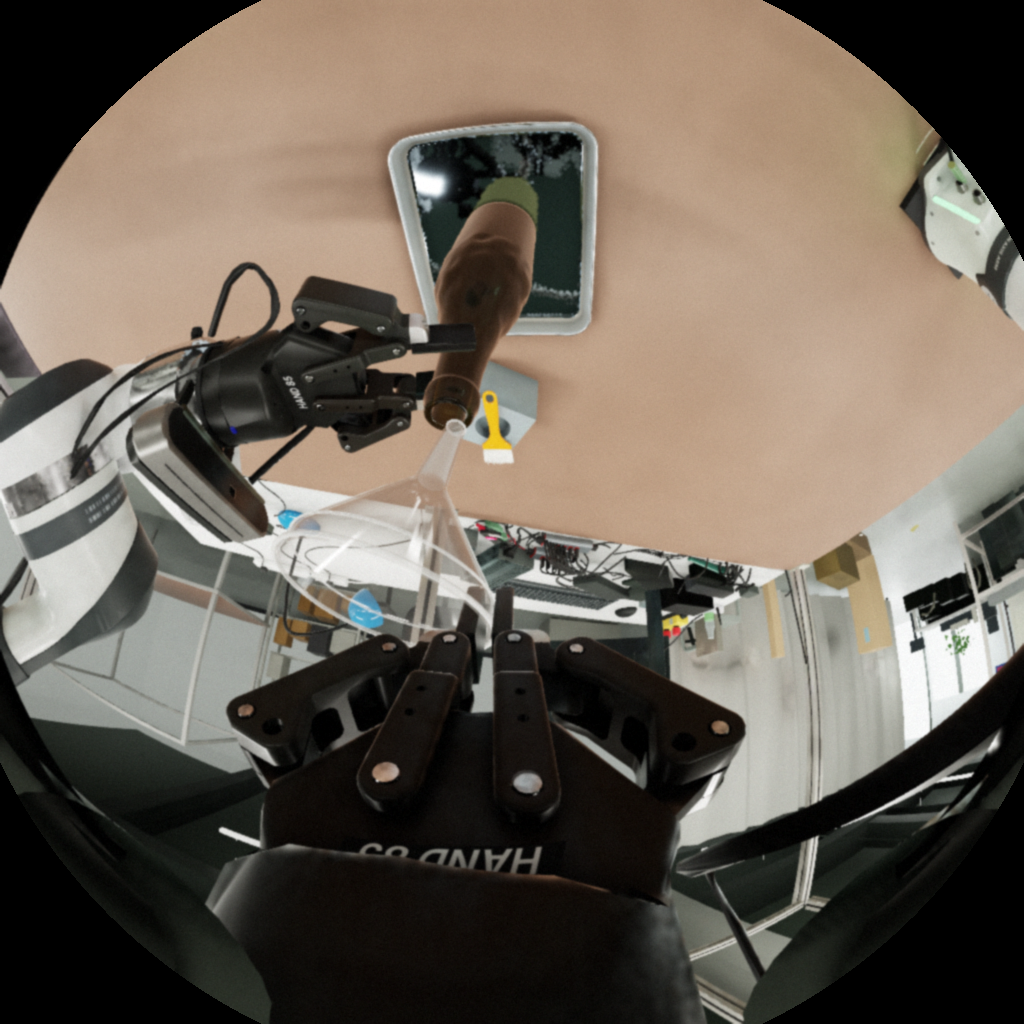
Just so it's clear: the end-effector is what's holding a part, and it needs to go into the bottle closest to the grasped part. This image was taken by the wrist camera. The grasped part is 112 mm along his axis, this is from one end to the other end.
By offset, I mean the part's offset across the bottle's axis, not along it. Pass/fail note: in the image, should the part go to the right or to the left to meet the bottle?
To the left

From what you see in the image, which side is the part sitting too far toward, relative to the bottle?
The right

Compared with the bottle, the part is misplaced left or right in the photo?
Right

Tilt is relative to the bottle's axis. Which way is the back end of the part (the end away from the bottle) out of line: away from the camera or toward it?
Toward it

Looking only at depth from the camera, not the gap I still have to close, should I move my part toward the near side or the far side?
Toward the near side.

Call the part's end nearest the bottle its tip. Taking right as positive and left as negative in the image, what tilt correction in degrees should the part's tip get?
-10°
